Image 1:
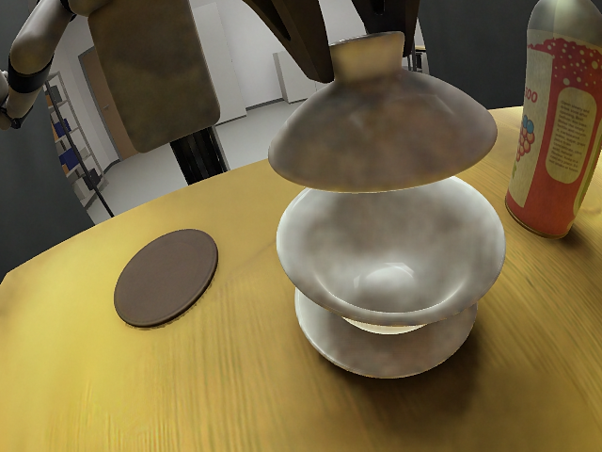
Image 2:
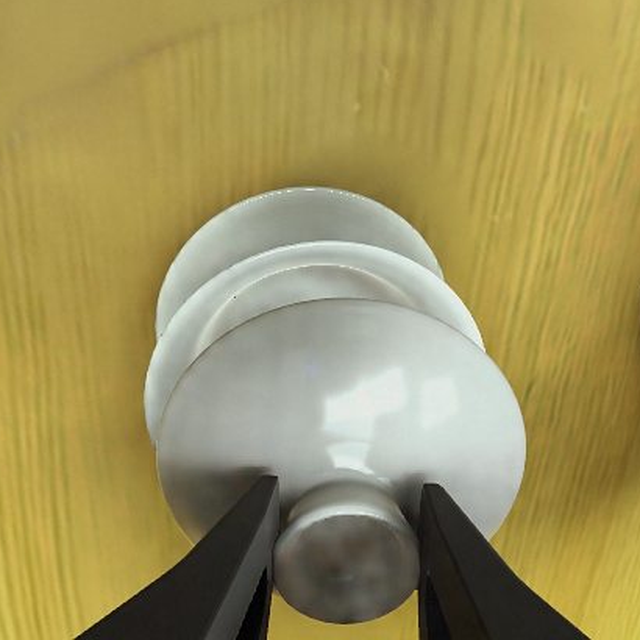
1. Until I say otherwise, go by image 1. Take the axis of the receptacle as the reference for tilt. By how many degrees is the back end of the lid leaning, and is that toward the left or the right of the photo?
6°, toward the left.

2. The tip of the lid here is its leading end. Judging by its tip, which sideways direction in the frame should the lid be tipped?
Left

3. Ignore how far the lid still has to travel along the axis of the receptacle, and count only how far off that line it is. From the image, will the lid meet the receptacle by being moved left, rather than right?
No

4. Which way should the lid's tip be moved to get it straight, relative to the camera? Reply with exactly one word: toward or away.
toward

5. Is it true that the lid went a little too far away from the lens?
Yes

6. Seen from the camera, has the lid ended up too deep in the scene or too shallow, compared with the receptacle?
Too deep
